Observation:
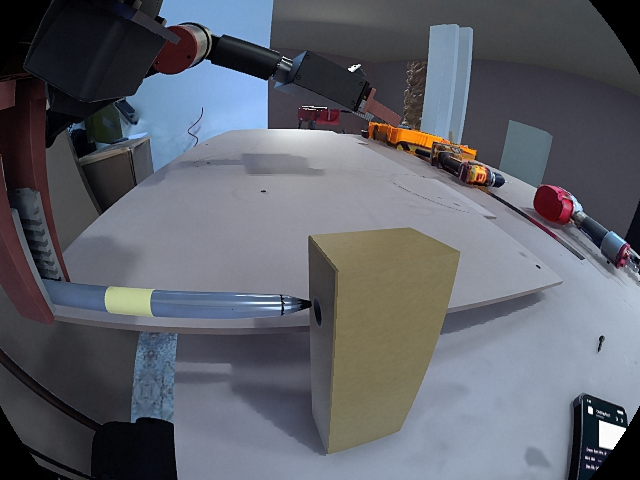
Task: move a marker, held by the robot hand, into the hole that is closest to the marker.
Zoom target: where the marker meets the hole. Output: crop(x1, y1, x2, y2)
crop(210, 260, 350, 400)
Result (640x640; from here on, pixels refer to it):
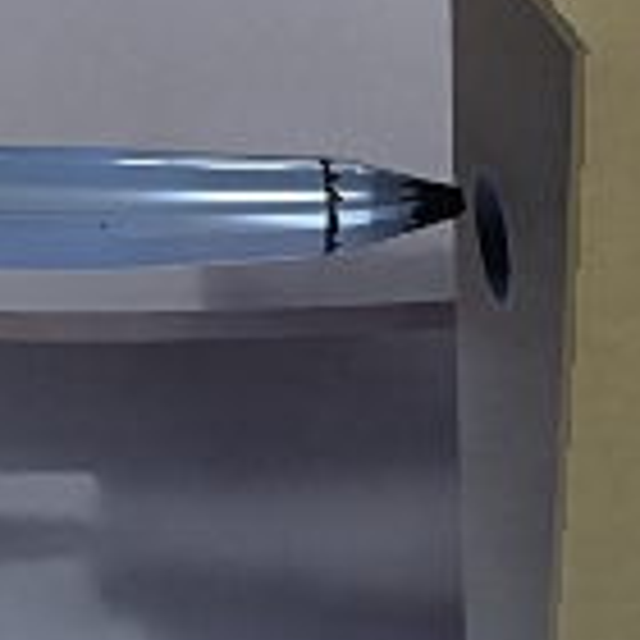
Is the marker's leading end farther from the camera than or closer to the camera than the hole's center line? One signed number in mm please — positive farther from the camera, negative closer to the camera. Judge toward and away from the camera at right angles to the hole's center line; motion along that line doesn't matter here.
+2
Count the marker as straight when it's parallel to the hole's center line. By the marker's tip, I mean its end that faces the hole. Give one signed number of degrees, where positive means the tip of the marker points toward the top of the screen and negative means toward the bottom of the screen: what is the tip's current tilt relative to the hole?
-5
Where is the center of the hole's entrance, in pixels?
(491, 237)
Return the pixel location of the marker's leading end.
(460, 201)
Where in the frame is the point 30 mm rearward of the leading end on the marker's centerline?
(38, 209)
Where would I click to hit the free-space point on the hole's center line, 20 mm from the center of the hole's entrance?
(206, 275)
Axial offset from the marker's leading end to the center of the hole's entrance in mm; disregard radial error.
1 mm
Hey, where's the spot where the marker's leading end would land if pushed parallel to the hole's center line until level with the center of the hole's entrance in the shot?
(477, 198)
